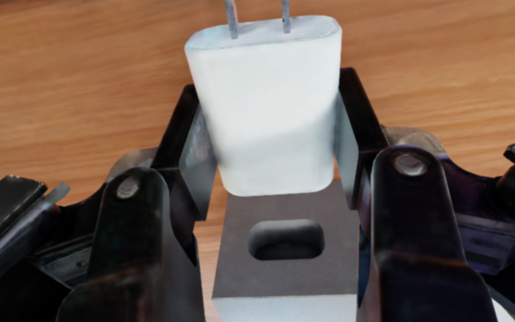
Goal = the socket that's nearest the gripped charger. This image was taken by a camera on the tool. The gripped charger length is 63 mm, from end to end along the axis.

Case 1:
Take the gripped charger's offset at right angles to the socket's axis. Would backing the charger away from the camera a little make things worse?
No

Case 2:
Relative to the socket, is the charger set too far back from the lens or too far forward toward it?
Too far forward toward the lens, 11.3 mm.

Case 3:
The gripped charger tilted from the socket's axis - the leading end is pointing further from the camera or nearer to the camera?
Nearer

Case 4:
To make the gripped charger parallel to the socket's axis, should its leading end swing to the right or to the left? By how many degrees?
1° left

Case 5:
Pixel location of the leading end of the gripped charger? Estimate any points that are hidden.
x=277, y=172

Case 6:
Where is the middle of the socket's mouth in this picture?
x=285, y=238

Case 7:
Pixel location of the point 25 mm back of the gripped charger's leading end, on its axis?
x=270, y=110

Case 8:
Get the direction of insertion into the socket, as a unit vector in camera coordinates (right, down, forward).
[0.10, 0.73, 0.68]

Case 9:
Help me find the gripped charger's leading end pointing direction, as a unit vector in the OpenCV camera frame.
[0.11, 0.75, 0.65]

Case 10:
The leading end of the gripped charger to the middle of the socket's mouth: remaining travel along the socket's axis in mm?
57.8 mm

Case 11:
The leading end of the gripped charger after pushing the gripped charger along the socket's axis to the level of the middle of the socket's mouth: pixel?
x=286, y=258

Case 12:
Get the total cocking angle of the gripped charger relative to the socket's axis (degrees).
2

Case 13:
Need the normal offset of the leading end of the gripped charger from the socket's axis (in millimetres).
11.3
